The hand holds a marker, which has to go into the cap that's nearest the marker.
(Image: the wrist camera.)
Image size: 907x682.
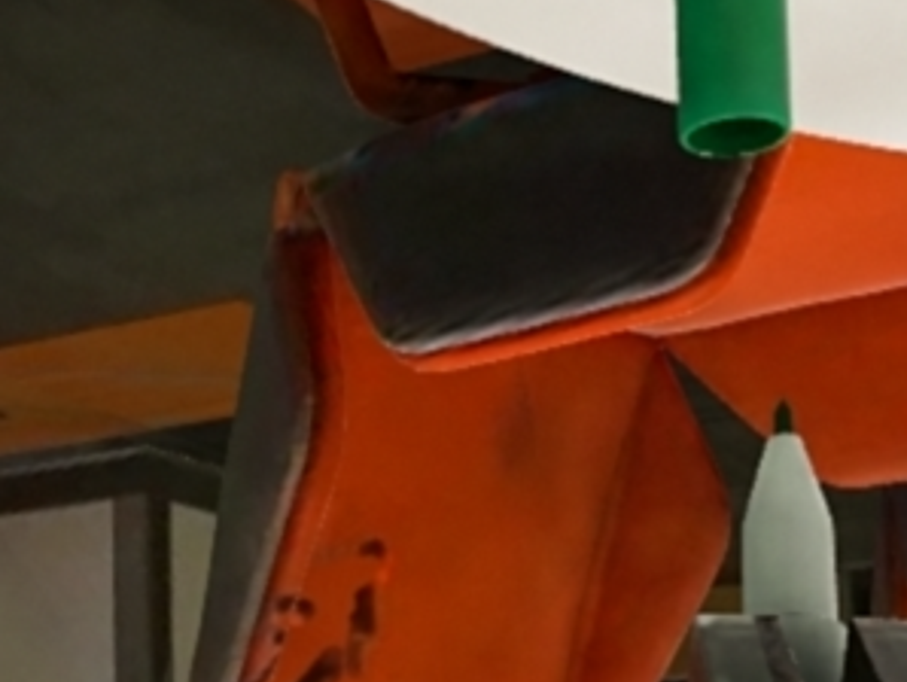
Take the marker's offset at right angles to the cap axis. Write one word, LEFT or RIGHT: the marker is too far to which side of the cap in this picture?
RIGHT

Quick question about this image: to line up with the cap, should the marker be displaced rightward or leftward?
It should be displaced leftward.

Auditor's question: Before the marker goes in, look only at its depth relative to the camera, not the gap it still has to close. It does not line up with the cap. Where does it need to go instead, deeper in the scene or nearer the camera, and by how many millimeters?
Nearer the camera, 5.3 mm

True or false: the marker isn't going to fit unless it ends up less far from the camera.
True

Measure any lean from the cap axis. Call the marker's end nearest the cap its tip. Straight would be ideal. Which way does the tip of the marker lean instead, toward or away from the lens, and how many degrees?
Away from the lens, 14°

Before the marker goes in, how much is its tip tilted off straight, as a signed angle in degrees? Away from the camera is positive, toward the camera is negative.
+14°

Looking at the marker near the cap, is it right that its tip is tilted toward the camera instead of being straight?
No
